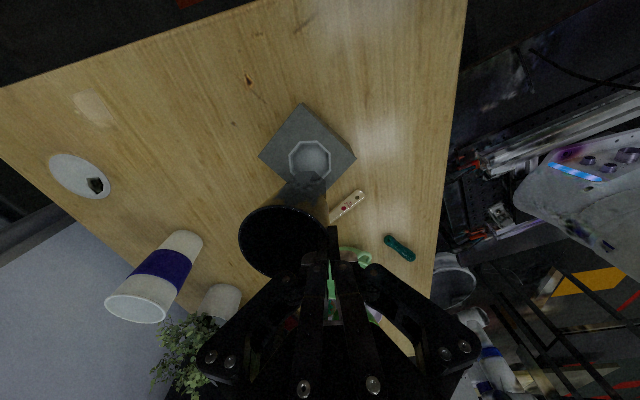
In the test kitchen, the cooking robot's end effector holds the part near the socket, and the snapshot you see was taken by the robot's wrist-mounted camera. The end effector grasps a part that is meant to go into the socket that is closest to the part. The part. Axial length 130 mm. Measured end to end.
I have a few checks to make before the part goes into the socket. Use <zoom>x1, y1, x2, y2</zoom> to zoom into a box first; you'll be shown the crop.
<zoom>220, 80, 410, 270</zoom>
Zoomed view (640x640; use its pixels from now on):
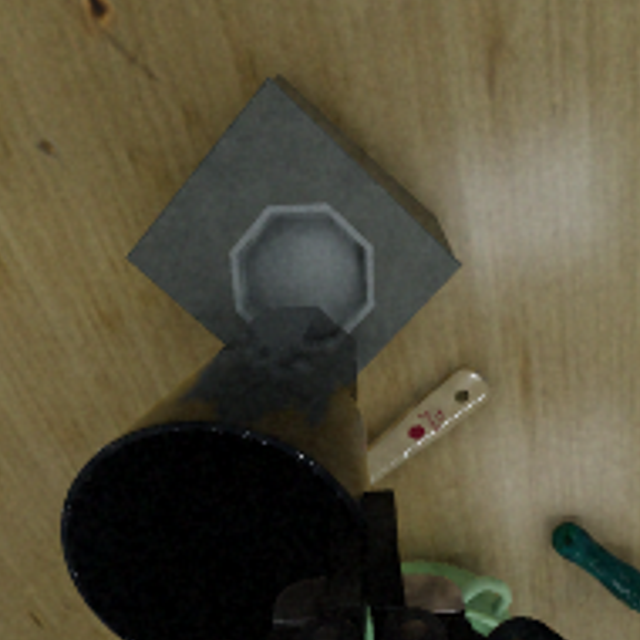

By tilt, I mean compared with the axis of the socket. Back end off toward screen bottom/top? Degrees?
Toward screen bottom, 9°

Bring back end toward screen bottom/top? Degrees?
Toward screen top, 9°

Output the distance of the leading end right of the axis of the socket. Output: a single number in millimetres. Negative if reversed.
-1.7

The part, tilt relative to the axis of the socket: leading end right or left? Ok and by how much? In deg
4° right

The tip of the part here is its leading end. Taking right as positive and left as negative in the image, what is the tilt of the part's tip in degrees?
4°

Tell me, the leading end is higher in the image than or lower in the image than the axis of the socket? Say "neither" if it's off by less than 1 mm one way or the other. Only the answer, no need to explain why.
lower

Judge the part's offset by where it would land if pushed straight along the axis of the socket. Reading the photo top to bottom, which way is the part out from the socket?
Toward the bottom

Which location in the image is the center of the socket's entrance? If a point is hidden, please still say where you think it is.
(302, 278)

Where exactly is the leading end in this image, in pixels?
(298, 363)

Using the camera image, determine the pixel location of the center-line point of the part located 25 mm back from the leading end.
(287, 387)

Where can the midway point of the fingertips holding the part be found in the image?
(364, 525)

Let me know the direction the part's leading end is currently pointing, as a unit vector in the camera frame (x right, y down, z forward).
[0.11, -0.43, 0.90]

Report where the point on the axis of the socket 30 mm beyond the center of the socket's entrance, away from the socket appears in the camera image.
(295, 287)

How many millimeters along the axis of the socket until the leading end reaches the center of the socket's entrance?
Unclear from nearly end-on: about 0 to 22 mm. A side view would help.

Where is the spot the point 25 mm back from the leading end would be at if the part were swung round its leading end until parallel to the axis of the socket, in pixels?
(291, 378)

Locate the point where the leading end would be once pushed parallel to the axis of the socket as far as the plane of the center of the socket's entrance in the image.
(300, 358)
